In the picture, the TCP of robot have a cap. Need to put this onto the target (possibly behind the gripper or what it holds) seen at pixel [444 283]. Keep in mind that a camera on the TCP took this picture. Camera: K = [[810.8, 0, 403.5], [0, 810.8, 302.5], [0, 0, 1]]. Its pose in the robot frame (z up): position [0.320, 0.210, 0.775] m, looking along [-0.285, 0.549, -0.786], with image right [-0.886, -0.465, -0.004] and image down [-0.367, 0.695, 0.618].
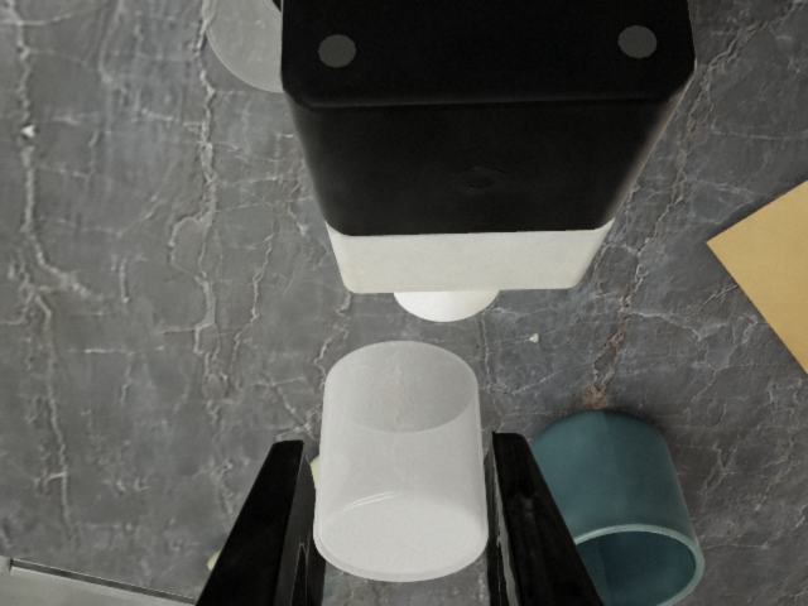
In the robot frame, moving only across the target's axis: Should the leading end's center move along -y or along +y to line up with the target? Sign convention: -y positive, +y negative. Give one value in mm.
3.6
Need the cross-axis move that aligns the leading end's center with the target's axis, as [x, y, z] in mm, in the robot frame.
[-7.5, -3.6, 0.0]
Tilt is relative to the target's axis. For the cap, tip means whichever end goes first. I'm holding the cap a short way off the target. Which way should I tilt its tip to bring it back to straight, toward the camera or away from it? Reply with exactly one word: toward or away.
away
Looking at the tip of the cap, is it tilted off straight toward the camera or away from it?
Toward
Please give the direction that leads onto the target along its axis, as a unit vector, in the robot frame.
[0.00, 0.00, -1.00]
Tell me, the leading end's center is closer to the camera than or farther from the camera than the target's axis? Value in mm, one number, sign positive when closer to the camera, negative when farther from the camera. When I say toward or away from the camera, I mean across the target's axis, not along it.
0.6
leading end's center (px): (401, 390)
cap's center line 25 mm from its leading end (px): (400, 527)
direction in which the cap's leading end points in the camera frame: [0.00, -0.72, 0.69]
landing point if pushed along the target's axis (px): (402, 281)
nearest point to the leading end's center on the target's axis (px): (451, 391)
